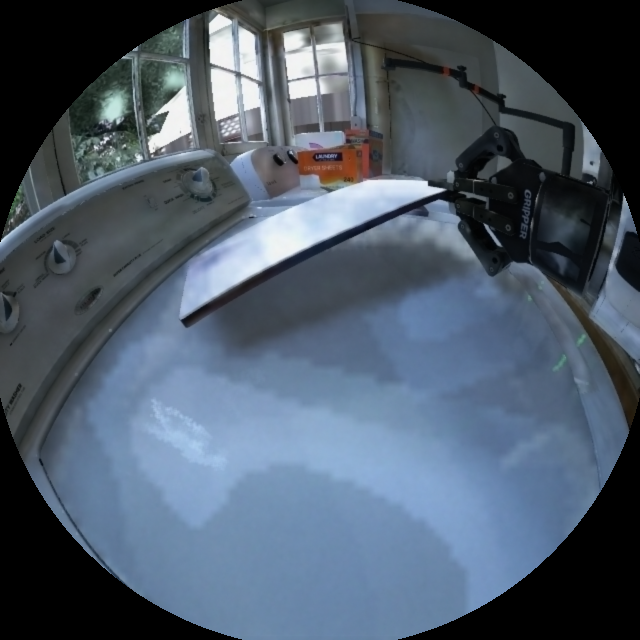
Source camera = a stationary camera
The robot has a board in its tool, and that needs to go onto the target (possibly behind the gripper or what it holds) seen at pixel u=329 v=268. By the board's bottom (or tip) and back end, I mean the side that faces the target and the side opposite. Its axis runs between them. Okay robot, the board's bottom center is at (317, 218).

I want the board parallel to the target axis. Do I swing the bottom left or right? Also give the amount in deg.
Left, 13°
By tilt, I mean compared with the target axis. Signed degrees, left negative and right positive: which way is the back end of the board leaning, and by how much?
-13°
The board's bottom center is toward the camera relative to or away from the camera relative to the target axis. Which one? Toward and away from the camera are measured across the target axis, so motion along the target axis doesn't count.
Away
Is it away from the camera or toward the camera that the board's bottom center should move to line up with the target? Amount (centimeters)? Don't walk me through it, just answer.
Toward, 3.53 cm
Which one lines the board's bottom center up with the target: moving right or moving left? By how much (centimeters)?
Right, 0.82 cm
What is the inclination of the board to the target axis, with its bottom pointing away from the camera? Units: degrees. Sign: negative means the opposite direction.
-1
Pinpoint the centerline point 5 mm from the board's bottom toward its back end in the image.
(315, 214)
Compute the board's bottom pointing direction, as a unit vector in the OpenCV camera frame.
[0.30, 0.73, 0.62]
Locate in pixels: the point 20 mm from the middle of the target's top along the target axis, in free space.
(328, 248)
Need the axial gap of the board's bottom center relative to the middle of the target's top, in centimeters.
3.76 cm
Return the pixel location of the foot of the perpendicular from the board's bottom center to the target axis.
(327, 229)
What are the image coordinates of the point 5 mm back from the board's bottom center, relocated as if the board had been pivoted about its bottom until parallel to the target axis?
(316, 213)
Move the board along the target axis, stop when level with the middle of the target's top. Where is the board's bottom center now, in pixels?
(320, 252)
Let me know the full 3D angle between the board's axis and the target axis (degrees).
13°
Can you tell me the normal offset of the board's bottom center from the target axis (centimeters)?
3.62 cm
